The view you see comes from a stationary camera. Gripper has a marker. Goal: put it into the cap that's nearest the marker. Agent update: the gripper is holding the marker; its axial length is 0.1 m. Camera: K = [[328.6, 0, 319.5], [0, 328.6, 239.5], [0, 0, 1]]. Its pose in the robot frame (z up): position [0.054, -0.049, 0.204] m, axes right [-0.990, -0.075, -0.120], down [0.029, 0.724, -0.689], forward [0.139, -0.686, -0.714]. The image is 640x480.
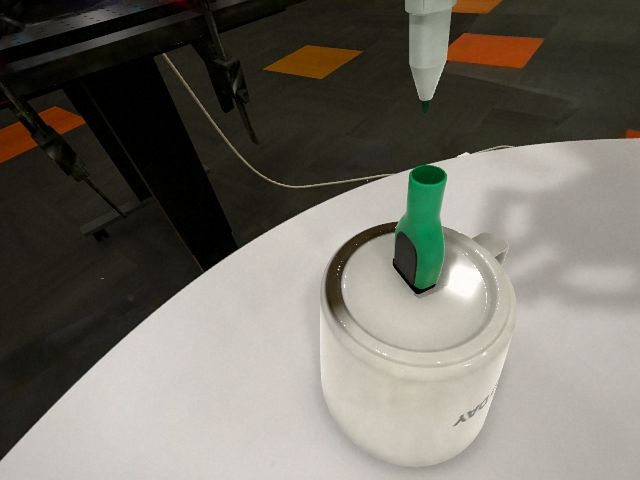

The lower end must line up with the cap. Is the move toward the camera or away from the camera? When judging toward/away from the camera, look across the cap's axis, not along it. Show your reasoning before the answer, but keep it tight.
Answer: Lower end at (424, 116), cap at (428, 174)
Gap along the axis ≈ 16.8 mm
Pushed straight in, it lands at (418, 169)
Its miss has a component of 4.3 px away from the camera
Scale that way ≈ 1.97 px/mm
Offset = 4.3 / 1.97 = 2.2 mm
So: Toward
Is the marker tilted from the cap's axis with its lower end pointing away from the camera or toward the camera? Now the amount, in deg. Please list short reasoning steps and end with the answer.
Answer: If it were straight, the marker would be seen about 64° from end-on
It's seen about 60° from end-on
Its upper end leans 64 - 60 = 4° toward the camera, so its lower end points away from the camera
So: Away, 4°
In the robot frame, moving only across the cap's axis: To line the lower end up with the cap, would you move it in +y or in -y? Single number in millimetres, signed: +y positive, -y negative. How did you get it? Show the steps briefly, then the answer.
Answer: Move right ≈ 2.8 mm, along [-0.98, 0.20, 0.00]
Move away from the camera ≈ -2.2 mm, along [-0.20, -0.98, 0.00]
y: 2.8 × 0.2 + -2.2 × -0.98 = 2.7 mm
So: +2.7
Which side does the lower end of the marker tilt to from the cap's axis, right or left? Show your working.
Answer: Lower end at (424, 116)
20 mm back along its center line: (429, 32)
If it were straight, that would be at (434, 29)
The difference has a component of 5.2 px left
At about 4.77 px/mm, that's 5.2 / 4.77 = 1.1 mm
Its upper end leans asin(1.1 / 20) = 3° that way, so its lower end points right
So: Right
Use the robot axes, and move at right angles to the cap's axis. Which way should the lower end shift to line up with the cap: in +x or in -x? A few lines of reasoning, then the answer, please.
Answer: Move right ≈ 2.8 mm, along [-0.98, 0.20, 0.00]
Move away from the camera ≈ -2.2 mm, along [-0.20, -0.98, 0.00]
x: 2.8 × -0.98 + -2.2 × -0.2 = -2.3 mm
So: -x
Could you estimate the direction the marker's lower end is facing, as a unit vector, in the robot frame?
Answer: [-0.07, -0.05, -1.00]
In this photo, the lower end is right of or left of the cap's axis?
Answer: Left
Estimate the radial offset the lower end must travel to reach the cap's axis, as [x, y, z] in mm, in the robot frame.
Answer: [-2.3, 2.7, 0.0]
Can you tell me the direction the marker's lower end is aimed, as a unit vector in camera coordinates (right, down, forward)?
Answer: [0.19, 0.65, 0.74]
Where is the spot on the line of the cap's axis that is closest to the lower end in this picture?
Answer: (435, 120)
